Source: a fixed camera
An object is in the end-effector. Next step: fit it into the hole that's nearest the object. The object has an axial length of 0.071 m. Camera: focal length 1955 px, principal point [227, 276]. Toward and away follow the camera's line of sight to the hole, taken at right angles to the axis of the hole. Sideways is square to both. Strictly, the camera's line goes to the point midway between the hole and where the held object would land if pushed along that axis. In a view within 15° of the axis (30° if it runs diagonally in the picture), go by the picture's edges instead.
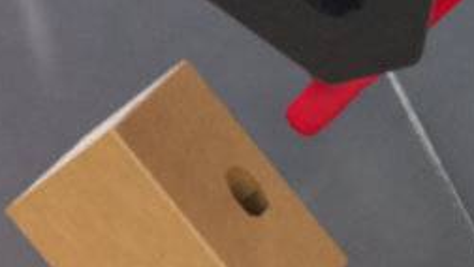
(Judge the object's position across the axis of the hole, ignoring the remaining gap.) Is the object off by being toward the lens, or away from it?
Toward the lens, 3 mm.
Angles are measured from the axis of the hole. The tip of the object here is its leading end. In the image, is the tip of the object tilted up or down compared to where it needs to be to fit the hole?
down
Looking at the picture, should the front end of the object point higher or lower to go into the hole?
higher
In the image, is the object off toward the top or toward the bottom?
Top
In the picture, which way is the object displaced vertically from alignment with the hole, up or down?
Up
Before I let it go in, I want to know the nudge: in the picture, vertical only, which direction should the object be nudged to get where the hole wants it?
Down
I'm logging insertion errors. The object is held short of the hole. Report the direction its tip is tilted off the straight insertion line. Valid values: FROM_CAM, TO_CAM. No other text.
FROM_CAM
